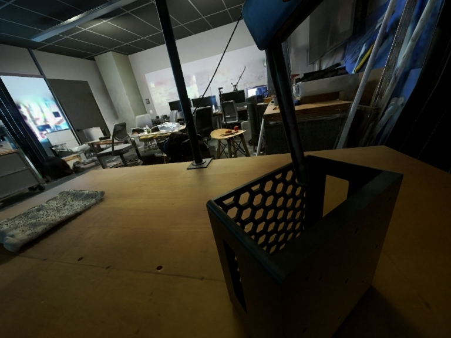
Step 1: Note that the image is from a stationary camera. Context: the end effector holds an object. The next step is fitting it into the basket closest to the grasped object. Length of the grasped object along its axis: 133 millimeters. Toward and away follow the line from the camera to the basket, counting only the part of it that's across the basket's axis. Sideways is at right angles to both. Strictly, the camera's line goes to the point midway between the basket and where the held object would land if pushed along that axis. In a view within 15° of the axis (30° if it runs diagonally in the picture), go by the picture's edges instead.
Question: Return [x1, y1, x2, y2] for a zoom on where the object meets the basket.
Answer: [160, 58, 440, 338]
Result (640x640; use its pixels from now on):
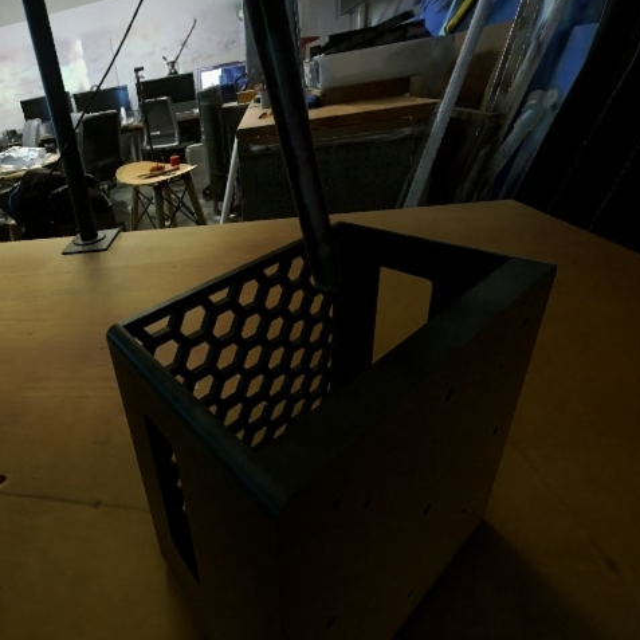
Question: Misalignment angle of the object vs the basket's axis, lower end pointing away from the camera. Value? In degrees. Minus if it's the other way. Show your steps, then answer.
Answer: If it were straight, the object would be seen about 61° from end-on
It's seen about 52° from end-on
Its back end leans 61 - 52 = 9° closer to the camera, so its lower end points farther from the camera
=> 9
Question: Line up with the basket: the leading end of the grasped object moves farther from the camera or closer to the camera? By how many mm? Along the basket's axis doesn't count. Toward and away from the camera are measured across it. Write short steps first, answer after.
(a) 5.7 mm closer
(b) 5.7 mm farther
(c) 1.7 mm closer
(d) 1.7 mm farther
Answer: Lower end at [328, 284], basket at [316, 292]
Gap along the axis ≈ 2.4 mm
Pushed straight in, it lands at [328, 290]
Its miss has a component of 2.5 px farther from the camera
Scale that way ≈ 1.43 px/mm
Offset = 2.5 / 1.43 = 1.7 mm
=> c
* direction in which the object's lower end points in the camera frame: [0.38, 0.81, 0.44]
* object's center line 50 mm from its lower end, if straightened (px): [332, 136]
